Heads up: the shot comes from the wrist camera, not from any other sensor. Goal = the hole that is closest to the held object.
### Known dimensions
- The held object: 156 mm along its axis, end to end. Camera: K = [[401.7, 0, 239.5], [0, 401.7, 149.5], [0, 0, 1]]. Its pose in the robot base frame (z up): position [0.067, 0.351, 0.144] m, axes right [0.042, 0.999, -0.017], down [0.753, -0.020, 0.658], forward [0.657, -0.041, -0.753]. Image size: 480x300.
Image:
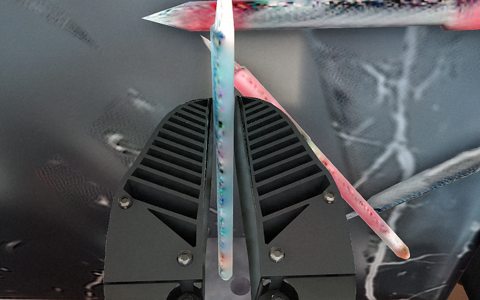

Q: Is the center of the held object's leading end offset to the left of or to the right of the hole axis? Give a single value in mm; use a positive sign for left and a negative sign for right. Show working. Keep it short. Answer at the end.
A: Leading end at (225, 276), hole at (240, 286)
Gap along the axis ≈ 9.8 mm
Pushed straight in, it lands at (227, 286)
Its miss has a component of 13.4 px left
Scale that way ≈ 1.89 px/mm
Offset = 13.4 / 1.89 = 7.1 mm
=> 7.1
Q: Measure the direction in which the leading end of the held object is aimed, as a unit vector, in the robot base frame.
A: [1.00, -0.06, -0.05]
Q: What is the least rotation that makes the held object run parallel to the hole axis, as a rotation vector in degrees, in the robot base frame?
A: [0, -3, 4]
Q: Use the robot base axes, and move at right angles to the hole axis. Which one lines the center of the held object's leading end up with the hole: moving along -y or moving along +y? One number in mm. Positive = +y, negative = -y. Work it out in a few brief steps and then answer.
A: Move right ≈ 7.1 mm, along [0.00, 0.99, -0.12]
Move to the far side ≈ -0.4 mm, along [0.00, -0.12, -0.99]
y: 7.1 × 0.99 + -0.4 × -0.12 = 7.1 mm
=> 7.1
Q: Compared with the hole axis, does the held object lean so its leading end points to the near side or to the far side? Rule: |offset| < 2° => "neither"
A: Far side
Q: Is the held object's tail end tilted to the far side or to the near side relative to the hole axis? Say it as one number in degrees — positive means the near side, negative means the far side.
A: 3
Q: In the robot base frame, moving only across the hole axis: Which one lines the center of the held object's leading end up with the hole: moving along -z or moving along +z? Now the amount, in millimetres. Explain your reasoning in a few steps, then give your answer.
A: Move right ≈ 7.1 mm, along [0.00, 0.99, -0.12]
Move to the far side ≈ -0.4 mm, along [0.00, -0.12, -0.99]
z: 7.1 × -0.12 + -0.4 × -0.99 = -0.5 mm
=> 0.5 mm -z
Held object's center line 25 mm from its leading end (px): (225, 249)
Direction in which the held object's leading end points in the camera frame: [-0.02, 0.72, 0.69]
